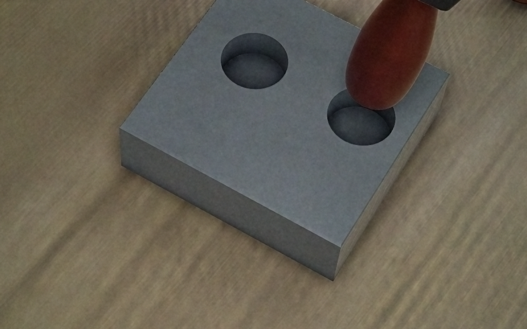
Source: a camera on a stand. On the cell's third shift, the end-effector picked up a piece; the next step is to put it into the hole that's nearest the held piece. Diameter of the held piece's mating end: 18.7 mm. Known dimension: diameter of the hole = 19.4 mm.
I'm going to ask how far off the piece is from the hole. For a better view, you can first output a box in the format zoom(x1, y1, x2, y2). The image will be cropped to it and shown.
zoom(230, 0, 470, 240)
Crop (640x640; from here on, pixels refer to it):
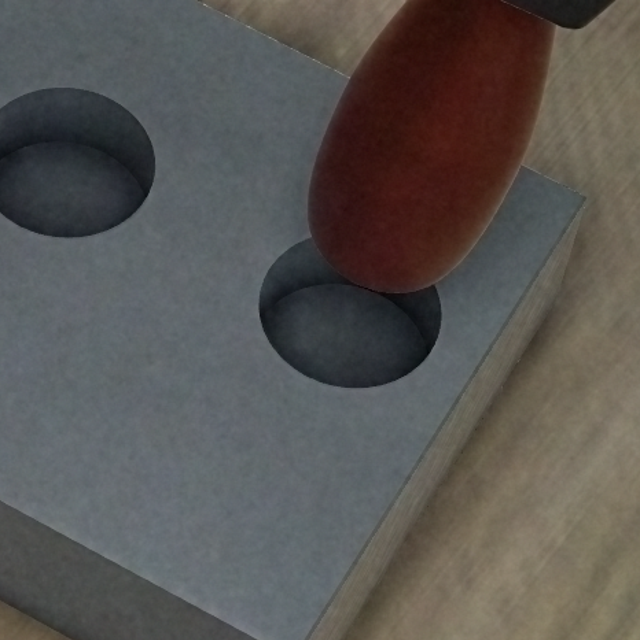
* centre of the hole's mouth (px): (350, 309)
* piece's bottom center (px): (384, 225)
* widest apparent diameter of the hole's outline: 184 px
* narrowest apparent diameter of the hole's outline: 154 px
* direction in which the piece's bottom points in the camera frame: [-0.18, 0.46, 0.87]
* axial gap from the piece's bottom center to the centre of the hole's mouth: 17.5 mm
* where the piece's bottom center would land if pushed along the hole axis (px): (364, 315)
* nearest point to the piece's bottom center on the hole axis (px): (369, 219)

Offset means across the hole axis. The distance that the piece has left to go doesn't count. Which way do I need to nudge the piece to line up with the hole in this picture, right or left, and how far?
Left, 1.6 mm

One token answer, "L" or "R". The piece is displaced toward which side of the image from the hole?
R

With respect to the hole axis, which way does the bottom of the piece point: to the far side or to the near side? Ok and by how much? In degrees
far side, 1 degree

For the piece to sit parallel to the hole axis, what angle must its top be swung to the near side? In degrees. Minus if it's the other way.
-1

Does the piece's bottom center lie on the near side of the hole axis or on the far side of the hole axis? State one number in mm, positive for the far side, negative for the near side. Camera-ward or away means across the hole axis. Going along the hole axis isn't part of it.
-0.4
